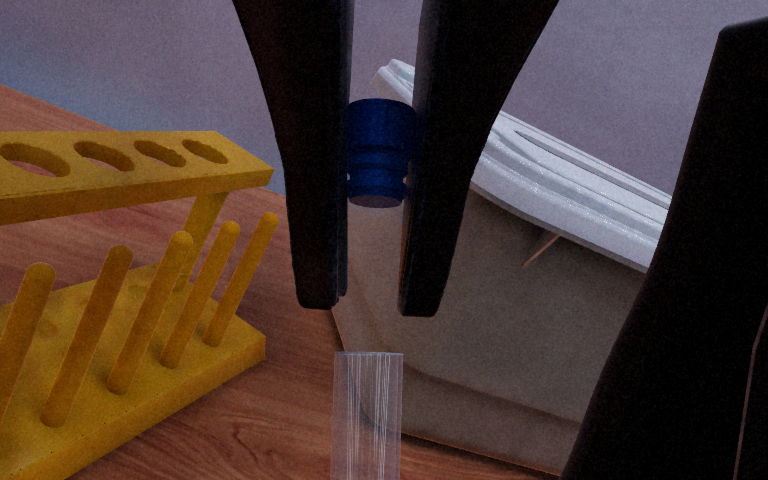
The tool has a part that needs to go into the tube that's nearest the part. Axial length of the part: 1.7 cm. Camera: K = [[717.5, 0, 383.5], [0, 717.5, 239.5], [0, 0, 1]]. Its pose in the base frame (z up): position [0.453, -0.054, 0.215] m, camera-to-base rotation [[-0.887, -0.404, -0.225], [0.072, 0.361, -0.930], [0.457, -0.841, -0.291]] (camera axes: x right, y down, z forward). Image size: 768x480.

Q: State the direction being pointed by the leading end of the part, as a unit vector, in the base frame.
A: [-0.31, 0.52, -0.80]
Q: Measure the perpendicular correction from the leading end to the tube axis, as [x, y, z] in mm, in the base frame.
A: [-1.1, -4.1, -2.3]
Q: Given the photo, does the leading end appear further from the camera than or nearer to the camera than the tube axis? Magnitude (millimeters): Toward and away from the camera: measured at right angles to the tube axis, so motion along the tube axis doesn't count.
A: Unclear from this view: somewhere between 14.0 mm nearer and 7.0 mm further. I'd look again from closer, or from another side.
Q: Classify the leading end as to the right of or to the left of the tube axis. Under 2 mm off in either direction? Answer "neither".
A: neither
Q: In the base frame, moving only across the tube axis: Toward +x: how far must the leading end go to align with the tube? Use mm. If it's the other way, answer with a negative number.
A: -1.1
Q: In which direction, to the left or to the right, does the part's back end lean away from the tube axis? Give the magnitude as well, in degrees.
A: 2° right
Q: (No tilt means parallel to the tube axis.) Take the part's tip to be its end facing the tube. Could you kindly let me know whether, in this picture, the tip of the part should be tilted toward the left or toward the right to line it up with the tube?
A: The tip should be tilted toward the right.
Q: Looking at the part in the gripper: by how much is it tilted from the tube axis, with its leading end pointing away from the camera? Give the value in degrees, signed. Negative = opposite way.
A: 0
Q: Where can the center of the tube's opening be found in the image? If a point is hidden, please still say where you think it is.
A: (368, 353)
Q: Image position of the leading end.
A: (375, 201)
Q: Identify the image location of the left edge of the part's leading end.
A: (343, 200)
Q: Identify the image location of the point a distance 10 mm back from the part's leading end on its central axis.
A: (378, 147)
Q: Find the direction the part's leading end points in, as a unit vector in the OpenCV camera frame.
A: [-0.05, 0.98, -0.19]
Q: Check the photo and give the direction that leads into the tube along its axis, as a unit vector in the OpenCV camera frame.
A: [-0.03, 0.98, -0.19]
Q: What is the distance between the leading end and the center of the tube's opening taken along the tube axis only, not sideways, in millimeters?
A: 26.1
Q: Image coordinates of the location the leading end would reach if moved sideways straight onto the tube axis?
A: (373, 208)
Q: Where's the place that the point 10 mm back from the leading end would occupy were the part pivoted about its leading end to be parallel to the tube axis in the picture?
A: (376, 147)
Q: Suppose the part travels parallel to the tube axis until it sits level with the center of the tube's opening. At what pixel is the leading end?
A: (370, 352)
